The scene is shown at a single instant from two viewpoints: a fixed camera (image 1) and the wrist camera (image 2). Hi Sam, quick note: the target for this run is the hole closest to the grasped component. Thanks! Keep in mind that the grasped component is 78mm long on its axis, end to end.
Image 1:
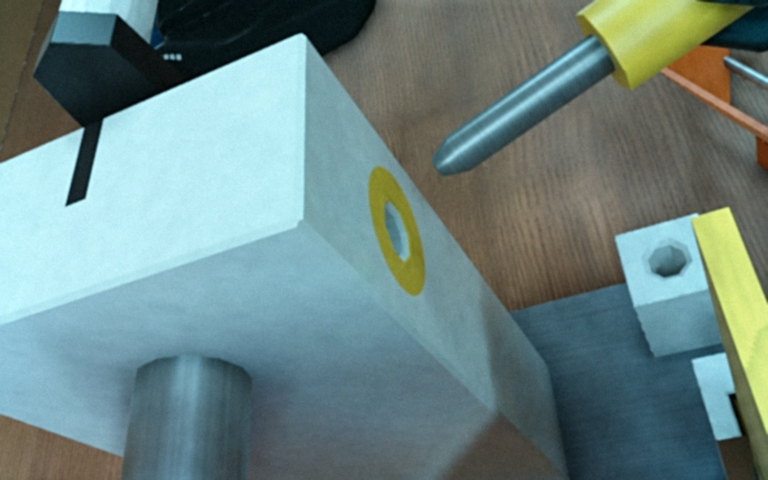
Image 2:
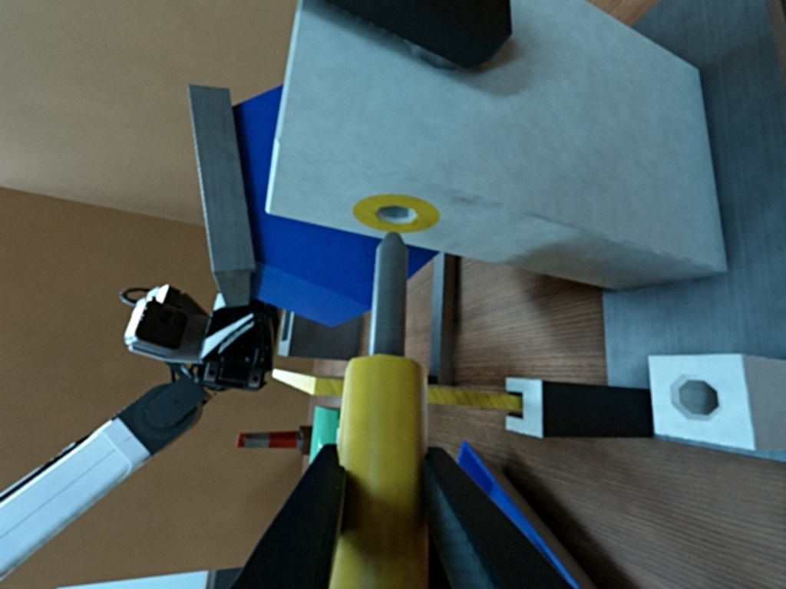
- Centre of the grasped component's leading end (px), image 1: (436,168)
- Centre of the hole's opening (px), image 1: (398,230)
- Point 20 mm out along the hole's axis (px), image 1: (497,199)
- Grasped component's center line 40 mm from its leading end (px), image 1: (621,39)
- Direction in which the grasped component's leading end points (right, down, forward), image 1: [-0.80, 0.55, 0.22]
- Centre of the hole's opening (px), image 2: (396,215)
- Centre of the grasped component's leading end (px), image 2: (393,236)
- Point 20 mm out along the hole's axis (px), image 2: (391,280)
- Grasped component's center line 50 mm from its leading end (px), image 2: (382,437)
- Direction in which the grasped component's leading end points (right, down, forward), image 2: [0.04, -0.86, 0.51]
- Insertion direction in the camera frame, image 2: [0.07, -0.97, 0.23]
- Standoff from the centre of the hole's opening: 10.3 mm
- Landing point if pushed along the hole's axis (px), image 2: (395,200)
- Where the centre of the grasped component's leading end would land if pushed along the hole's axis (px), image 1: (387,185)

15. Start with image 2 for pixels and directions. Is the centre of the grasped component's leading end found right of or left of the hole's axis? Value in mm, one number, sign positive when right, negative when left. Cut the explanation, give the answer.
-0.4

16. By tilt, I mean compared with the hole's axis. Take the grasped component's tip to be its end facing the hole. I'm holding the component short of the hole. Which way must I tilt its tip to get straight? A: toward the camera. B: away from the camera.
A

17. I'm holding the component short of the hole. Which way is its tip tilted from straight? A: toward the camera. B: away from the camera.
B

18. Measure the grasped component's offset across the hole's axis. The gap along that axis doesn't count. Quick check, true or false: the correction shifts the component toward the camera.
False

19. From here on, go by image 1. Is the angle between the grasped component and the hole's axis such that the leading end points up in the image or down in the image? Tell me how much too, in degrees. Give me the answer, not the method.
Down, 16.4°

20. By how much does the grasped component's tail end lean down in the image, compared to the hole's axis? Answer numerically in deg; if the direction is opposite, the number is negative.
-16.4
